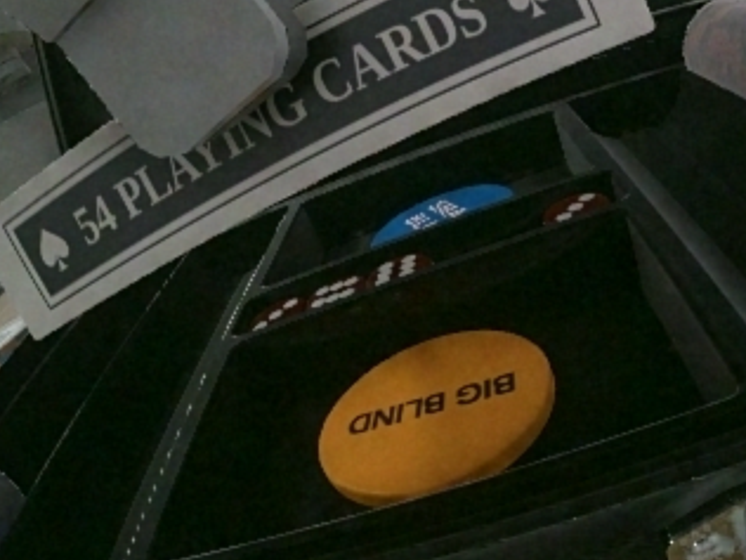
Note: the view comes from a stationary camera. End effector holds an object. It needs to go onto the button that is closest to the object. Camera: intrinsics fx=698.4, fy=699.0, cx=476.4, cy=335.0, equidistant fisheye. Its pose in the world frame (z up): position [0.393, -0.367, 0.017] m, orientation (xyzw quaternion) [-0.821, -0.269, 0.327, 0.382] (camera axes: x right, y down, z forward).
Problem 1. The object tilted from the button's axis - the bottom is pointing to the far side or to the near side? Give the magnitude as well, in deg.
near side, 8 degrees

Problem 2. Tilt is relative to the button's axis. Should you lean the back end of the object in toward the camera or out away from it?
toward

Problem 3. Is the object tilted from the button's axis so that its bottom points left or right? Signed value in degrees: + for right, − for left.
+3

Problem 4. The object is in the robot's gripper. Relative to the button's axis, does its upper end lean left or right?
left

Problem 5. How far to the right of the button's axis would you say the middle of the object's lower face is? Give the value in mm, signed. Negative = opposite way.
+4.5

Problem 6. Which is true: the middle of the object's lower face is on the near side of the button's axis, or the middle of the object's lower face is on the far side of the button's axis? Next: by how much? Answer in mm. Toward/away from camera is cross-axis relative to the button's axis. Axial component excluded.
near side, 4.7 mm

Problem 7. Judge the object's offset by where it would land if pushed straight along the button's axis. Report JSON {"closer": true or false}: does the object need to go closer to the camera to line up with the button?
{"closer": false}

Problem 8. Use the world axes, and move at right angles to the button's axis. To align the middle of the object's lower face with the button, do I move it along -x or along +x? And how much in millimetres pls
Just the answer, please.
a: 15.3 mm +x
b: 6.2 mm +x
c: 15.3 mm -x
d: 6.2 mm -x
d

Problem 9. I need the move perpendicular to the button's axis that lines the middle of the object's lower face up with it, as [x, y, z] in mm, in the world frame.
[-6.2, -2.1, 0.0]

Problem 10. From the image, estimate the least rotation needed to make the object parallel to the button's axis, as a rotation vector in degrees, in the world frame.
[1, 9, 0]

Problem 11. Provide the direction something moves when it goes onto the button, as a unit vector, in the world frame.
[0.00, 0.00, -1.00]

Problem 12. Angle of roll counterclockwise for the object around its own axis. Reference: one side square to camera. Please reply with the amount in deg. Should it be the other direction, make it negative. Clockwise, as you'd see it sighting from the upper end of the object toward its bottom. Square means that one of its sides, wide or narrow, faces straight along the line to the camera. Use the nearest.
-13
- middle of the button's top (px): (429, 402)
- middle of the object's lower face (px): (342, 151)
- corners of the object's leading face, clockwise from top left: (34, 343), (191, 223), (574, 36), (659, 29)
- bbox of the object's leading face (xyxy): [34, 29, 659, 343]
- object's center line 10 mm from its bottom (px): (313, 96)
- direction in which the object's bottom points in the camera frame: [0.42, 0.83, 0.37]

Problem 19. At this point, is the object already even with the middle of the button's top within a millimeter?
no
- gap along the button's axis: 52.1 mm
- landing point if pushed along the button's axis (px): (456, 404)
